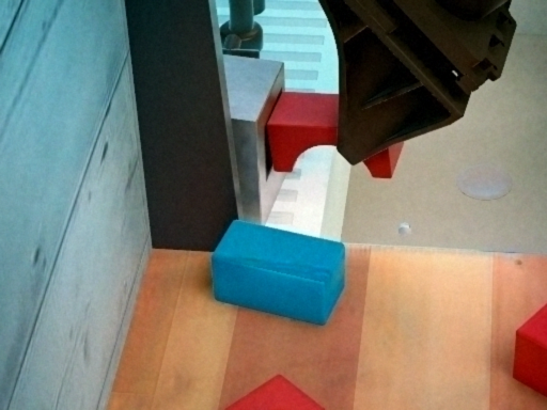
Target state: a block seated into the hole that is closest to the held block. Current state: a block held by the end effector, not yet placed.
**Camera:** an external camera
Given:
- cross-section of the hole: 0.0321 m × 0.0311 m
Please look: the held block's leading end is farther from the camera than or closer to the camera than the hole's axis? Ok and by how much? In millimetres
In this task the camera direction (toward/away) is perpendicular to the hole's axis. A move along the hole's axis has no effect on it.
Can't tell exactly from this view: probably between 8.0 mm closer and 2.0 mm farther. A closer look or another angle would help.

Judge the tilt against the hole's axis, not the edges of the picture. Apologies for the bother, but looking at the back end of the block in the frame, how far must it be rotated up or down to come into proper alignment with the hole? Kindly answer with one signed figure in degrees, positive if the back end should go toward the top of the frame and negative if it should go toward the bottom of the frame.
-5°

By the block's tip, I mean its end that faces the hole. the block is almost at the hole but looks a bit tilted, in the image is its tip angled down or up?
its tip is angled down.

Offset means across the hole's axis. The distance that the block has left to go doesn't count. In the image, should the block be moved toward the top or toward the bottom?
Bottom

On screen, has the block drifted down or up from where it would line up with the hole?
Up

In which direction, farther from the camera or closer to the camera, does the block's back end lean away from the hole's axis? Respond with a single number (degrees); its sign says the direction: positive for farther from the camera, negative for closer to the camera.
-4

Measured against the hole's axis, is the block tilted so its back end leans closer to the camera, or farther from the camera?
closer

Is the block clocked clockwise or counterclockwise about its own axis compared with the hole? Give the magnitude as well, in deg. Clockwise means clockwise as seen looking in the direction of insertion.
1° clockwise

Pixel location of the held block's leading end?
(277,131)

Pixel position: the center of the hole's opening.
(274,134)

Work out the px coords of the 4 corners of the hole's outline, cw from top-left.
(281,90), (283,140), (266,178), (264,127)

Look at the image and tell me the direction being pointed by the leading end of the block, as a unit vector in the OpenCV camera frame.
[-0.95, -0.06, 0.29]

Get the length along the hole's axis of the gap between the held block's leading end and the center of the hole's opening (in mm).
2.0

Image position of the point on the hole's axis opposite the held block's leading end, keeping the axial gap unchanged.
(277,134)

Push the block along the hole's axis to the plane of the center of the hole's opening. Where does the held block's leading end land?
(274,130)

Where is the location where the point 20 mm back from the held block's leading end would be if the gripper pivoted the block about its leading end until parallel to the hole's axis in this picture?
(316,136)
